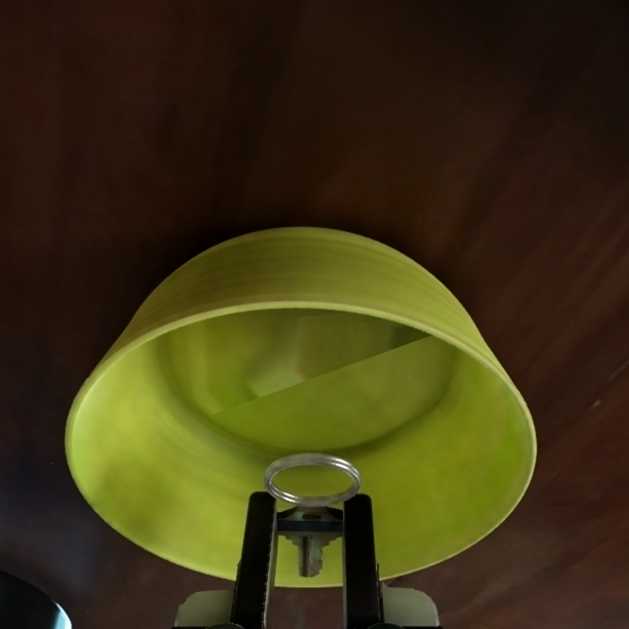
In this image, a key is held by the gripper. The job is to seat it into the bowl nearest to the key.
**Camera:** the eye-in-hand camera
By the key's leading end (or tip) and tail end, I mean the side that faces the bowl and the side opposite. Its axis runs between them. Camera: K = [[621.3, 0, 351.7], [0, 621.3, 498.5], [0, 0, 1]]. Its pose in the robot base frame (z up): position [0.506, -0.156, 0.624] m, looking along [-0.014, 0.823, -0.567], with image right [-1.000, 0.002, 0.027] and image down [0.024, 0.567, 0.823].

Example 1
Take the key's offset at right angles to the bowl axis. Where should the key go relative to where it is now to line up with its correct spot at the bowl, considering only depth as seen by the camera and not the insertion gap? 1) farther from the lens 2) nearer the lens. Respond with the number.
1

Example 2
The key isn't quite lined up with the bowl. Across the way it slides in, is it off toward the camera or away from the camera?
toward

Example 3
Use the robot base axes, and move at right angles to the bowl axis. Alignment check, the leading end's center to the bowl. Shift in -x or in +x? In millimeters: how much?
2.3 mm +x

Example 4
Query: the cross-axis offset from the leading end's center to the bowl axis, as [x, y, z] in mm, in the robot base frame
[2.3, 6.4, 0.0]

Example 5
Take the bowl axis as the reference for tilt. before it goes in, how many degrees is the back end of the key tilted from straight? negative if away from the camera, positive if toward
-8°

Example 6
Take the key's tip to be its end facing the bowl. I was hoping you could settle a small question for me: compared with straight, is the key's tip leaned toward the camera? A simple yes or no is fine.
Yes

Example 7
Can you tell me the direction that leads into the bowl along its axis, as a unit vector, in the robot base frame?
[0.00, 0.00, -1.00]

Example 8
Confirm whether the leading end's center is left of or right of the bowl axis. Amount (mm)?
1.9 mm right

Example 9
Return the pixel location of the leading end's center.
(313, 498)

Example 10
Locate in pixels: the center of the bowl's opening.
(306, 486)

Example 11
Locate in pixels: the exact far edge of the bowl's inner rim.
(305, 585)

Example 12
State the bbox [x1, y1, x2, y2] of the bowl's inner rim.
[73, 309, 528, 584]

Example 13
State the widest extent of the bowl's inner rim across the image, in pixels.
457

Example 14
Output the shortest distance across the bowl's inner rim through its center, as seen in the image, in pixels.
275

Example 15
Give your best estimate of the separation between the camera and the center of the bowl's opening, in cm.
16.6 cm

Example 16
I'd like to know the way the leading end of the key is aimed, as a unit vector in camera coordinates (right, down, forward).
[-0.01, -0.89, 0.45]

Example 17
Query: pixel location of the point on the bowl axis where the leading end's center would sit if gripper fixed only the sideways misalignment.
(305, 512)

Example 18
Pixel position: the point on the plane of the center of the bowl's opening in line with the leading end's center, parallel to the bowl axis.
(313, 472)

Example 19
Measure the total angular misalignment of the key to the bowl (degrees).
8
